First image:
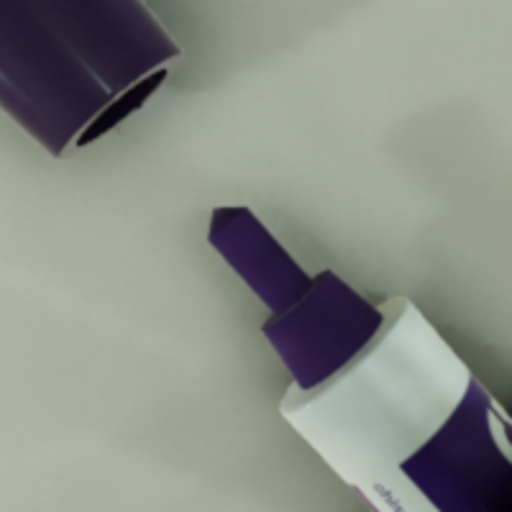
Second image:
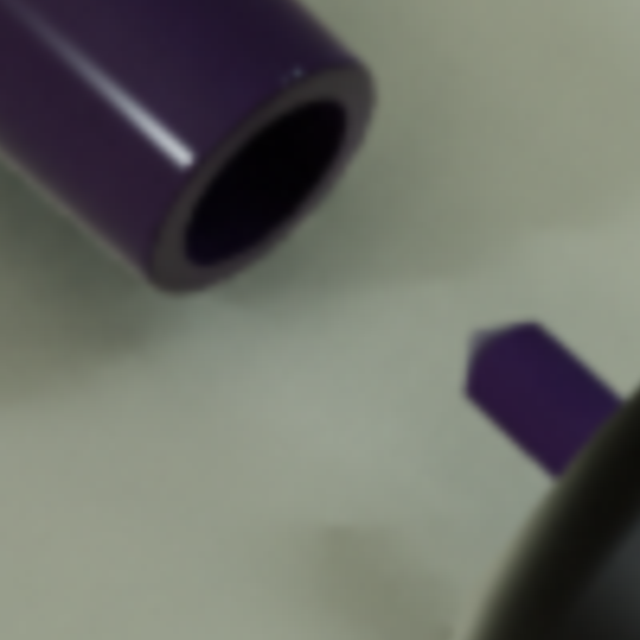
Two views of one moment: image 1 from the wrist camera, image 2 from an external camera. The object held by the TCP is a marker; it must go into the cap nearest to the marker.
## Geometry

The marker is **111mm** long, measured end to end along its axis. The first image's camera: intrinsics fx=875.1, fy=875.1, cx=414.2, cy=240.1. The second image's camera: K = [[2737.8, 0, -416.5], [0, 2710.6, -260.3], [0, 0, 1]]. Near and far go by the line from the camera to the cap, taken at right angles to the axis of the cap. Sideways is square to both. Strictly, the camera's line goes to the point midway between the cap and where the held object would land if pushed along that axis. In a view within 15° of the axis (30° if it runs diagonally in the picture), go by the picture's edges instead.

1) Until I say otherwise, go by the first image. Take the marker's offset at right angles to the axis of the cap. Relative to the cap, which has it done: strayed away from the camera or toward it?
toward
